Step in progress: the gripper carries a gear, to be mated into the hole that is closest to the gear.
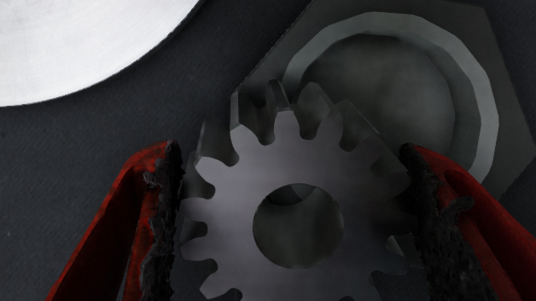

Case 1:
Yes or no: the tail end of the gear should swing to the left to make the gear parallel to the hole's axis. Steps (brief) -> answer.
Leading end at x=284, y=172
20 mm back along its center line: x=294, y=213
If it were straight, that would be at x=291, y=194
The difference has a component of 3.2 px to the right
At about 5.48 px/mm, that's 3.2 / 5.48 = 0.6 mm
Its tail end leans asin(0.6 / 20) = 2° that way, so its leading end points to the left
So: yes
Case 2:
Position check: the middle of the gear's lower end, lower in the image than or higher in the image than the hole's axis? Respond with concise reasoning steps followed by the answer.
Leading end at x=284, y=172, hole at x=384, y=123
Gap along the axis ≈ 4.1 mm
Pushed straight in, it lands at x=283, y=169
Its miss has a component of 45.9 px toward the bottom of the picture
Scale that way ≈ 4.39 px/mm
Offset = 45.9 / 4.39 = 10.5 mm
So: lower
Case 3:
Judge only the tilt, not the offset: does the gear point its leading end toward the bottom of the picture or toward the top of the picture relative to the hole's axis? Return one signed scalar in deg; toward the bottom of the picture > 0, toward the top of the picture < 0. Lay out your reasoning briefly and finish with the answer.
Leading end at x=284, y=172
20 mm back along its center line: x=294, y=213
If it were straight, that would be at x=291, y=194
The difference has a component of 19.5 px toward the bottom of the picture
At about 5.51 px/mm, that's 19.5 / 5.51 = 3.5 mm
Its tail end leans asin(3.5 / 20) = 10° that way, so its leading end points toward the top of the picture
So: -10
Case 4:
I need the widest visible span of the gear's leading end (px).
191
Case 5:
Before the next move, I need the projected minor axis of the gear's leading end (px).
182
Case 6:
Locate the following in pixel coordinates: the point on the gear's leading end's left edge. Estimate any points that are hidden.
x=188, y=173
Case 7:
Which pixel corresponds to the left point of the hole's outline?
x=289, y=123
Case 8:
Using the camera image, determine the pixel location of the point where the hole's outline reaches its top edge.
x=384, y=28
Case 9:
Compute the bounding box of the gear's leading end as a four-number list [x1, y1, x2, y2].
[188, 78, 379, 261]
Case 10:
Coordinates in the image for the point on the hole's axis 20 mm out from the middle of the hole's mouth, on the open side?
x=411, y=134
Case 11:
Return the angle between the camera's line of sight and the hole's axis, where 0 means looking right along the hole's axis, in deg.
15
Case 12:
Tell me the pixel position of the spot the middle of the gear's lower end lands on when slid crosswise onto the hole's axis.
x=389, y=125
